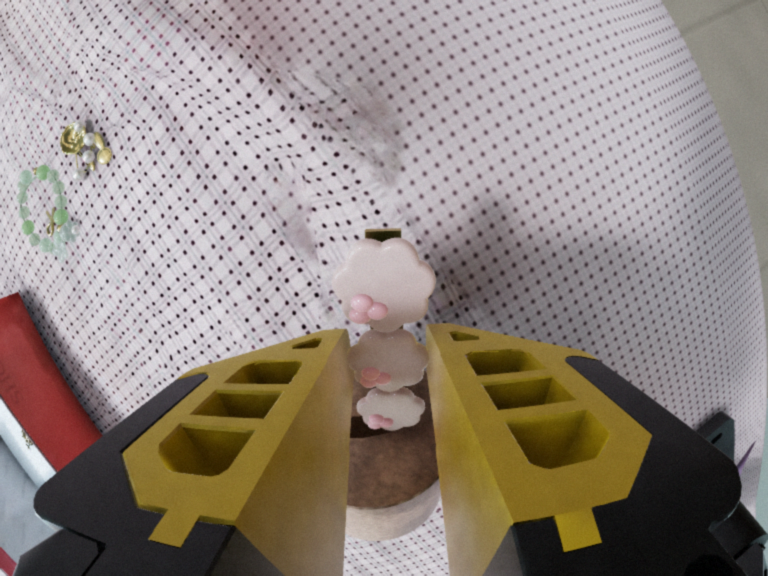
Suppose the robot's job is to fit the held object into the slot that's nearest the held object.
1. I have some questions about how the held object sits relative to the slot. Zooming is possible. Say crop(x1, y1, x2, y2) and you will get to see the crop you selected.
crop(260, 240, 500, 480)
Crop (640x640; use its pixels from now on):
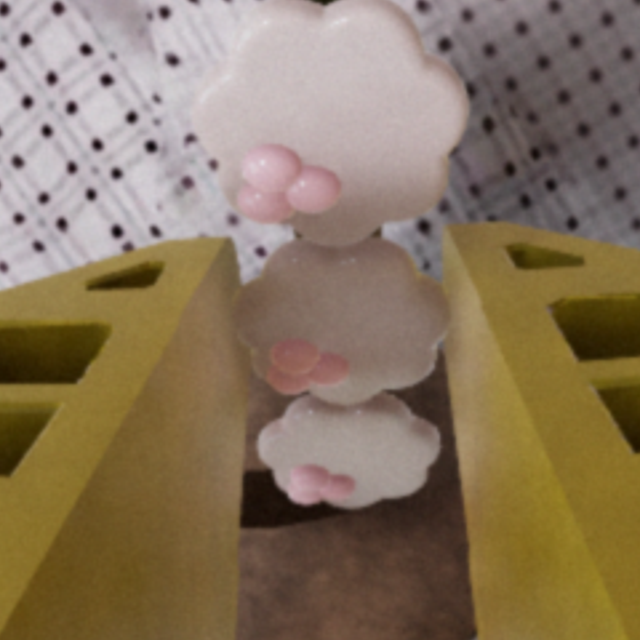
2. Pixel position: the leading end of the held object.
[352, 501]
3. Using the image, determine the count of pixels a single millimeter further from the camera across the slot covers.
7.3
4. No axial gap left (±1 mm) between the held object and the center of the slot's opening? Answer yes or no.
no
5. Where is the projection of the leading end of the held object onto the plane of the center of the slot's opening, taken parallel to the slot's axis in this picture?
[352, 511]
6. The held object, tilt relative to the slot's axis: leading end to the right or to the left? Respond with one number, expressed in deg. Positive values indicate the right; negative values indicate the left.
0
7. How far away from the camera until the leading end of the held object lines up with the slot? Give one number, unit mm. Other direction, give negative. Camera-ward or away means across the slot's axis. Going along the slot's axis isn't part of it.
3.8
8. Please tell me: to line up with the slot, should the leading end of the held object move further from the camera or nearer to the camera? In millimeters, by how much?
3.8 mm further
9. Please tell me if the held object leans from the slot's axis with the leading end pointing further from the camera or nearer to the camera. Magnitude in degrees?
0°
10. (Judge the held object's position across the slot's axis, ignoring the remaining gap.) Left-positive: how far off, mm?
-7.2 mm
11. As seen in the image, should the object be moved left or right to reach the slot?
Left
